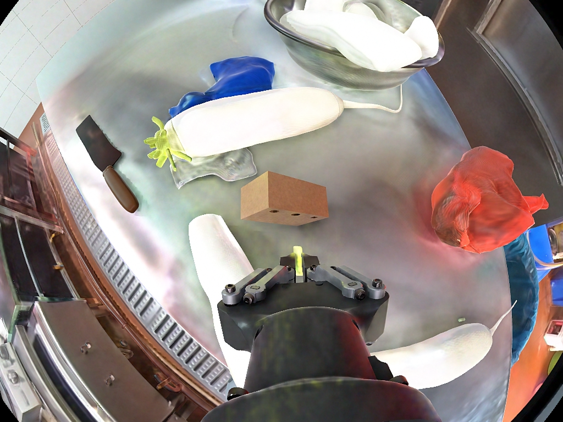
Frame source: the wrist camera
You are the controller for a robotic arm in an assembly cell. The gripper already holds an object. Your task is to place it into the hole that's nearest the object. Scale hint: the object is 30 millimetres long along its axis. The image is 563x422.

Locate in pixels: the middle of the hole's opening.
(295, 214)
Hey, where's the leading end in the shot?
(297, 246)
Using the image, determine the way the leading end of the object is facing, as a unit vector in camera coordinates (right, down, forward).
[-0.02, -0.92, 0.39]
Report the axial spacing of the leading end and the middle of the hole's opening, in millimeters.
32.1
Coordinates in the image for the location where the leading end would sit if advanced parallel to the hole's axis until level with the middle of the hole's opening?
(295, 214)
